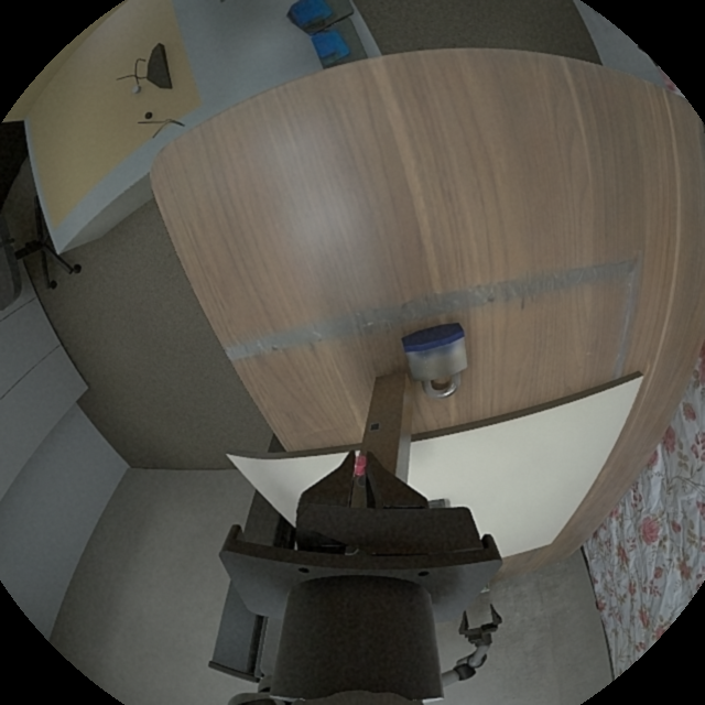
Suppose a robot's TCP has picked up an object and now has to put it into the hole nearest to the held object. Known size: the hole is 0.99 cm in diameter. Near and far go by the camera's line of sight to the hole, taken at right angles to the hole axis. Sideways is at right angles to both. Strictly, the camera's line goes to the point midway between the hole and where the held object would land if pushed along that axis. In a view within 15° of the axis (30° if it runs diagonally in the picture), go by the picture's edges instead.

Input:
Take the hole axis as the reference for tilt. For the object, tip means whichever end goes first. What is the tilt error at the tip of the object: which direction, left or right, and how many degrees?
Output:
Left, 19.8°
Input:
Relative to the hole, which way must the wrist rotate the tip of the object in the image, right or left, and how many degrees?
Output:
Right, 19.8 degrees
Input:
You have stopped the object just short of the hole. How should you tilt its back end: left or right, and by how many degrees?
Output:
Left, 19.8°
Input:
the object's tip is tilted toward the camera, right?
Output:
no
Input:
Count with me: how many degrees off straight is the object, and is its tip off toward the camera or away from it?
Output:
14.8 degrees, away from the camera.
